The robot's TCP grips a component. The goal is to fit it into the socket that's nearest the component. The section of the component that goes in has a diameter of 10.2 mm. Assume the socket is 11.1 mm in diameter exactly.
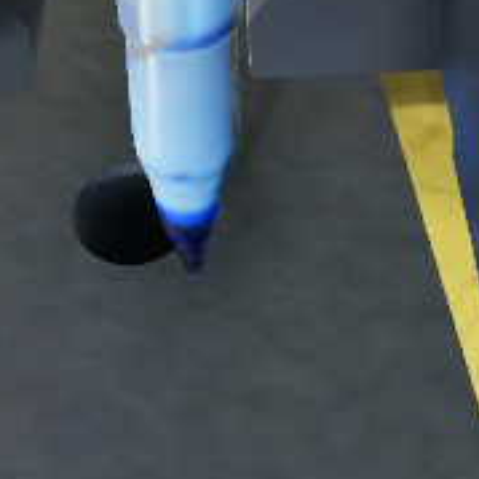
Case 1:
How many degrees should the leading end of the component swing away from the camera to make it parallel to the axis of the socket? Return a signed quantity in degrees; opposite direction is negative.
+11
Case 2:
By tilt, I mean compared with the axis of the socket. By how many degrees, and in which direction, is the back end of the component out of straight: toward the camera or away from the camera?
11°, away from the camera
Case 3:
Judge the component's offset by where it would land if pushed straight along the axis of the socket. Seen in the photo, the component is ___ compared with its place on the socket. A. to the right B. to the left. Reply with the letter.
A
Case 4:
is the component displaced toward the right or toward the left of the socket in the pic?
toward the right
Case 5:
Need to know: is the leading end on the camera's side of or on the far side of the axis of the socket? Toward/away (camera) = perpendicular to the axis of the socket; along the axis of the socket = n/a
camera's side
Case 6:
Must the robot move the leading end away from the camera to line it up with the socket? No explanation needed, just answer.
yes
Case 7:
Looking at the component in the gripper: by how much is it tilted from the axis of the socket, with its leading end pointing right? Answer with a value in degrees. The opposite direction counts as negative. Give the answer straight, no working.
-1
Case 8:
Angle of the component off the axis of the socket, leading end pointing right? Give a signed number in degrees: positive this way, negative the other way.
-1
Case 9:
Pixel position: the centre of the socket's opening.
(132, 212)
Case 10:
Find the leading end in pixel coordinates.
(194, 276)
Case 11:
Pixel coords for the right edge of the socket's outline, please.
(193, 207)
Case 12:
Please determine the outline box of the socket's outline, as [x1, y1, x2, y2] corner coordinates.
[72, 163, 193, 265]
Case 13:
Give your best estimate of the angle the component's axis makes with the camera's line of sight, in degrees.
45
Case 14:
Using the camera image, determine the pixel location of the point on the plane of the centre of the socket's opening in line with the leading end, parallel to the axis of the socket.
(194, 288)
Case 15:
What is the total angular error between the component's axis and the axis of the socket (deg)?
11
